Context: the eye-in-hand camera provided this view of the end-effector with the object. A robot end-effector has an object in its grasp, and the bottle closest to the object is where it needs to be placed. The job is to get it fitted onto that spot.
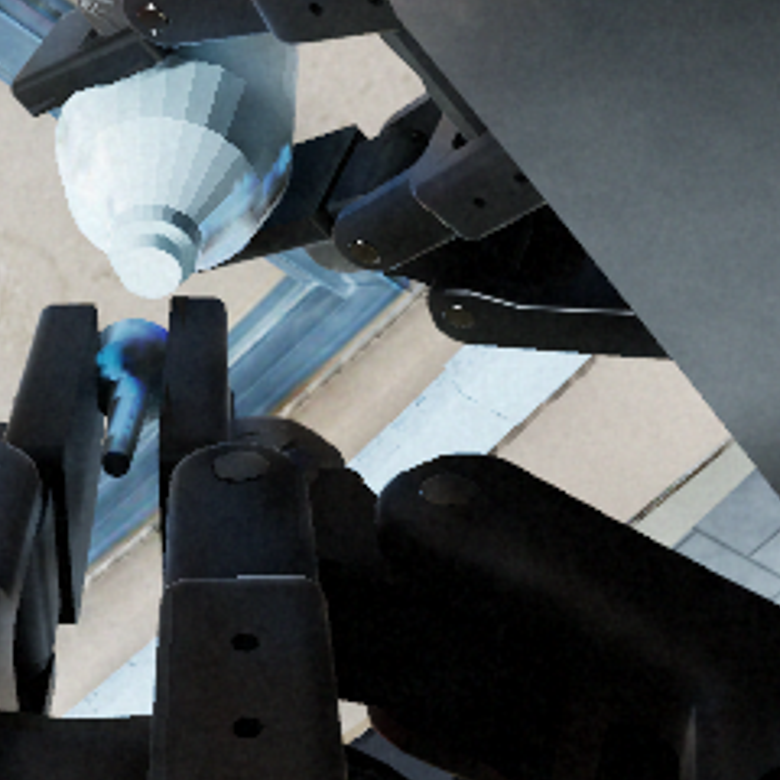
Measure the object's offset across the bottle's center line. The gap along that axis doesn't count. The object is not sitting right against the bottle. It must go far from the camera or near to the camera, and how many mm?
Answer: Far from the camera, by 5.5 mm.

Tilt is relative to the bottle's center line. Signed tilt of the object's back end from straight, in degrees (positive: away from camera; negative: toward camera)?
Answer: -22°

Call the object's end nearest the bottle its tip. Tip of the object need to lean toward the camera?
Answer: Yes
